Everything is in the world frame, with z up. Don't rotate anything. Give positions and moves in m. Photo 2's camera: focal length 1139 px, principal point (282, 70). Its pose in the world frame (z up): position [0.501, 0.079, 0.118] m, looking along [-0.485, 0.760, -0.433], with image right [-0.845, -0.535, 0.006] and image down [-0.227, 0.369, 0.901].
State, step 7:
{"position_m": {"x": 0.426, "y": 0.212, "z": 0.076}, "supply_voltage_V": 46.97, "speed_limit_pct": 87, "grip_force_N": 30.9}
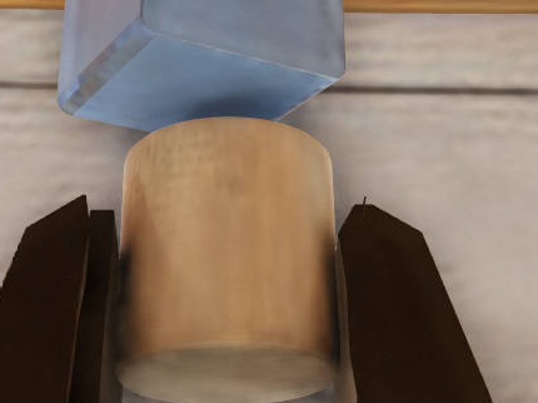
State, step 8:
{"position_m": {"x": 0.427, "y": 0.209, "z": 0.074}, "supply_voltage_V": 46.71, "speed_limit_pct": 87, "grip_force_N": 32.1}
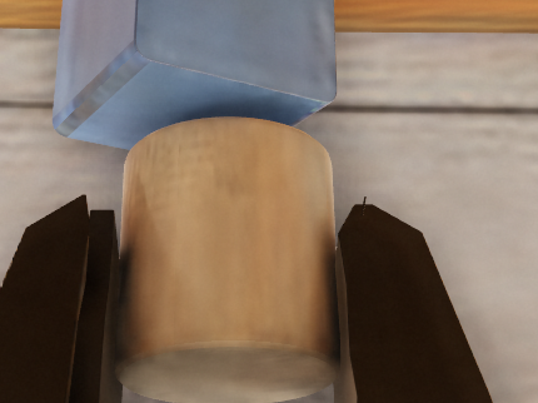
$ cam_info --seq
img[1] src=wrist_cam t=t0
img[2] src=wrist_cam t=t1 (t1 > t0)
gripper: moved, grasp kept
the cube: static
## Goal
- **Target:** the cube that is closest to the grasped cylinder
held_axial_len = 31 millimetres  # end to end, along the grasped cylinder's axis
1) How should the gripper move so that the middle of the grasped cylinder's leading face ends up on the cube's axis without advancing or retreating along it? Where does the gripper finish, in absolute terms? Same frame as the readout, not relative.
{"x": 0.434, "y": 0.208, "z": 0.074}
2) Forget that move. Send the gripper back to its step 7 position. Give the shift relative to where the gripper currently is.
{"x": -0.001, "y": 0.003, "z": 0.002}
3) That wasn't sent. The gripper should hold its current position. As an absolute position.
{"x": 0.427, "y": 0.209, "z": 0.074}
